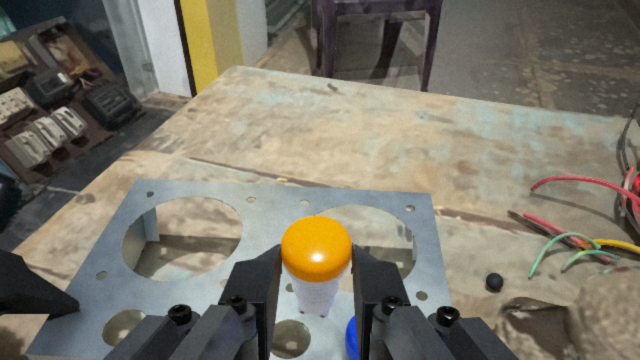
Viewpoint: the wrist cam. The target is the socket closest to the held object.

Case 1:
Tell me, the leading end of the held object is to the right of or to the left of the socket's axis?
Right

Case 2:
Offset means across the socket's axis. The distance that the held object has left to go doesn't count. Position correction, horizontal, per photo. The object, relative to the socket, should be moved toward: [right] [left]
Left

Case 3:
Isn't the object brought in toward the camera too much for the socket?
No

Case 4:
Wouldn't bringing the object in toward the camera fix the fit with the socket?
Yes

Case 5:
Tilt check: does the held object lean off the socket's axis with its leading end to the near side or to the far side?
Far side

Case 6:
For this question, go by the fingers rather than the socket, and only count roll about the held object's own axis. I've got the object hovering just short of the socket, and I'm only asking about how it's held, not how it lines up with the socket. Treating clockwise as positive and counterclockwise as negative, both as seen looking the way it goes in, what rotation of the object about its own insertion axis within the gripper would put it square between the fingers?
-11°

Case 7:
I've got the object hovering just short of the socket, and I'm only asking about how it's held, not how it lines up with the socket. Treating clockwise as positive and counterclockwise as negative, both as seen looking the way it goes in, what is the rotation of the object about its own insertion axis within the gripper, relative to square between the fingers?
11°

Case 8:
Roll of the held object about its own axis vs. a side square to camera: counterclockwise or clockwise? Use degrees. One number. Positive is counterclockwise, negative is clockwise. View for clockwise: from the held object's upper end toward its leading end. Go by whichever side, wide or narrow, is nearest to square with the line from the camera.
-11
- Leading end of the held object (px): (314, 306)
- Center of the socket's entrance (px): (288, 338)
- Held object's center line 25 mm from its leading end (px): (315, 275)
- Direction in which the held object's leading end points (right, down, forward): [-0.02, 0.71, 0.70]
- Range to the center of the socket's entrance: 23.0 cm

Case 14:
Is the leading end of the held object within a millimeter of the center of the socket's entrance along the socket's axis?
No
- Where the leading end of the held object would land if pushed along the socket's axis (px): (315, 334)
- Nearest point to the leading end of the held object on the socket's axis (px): (286, 309)
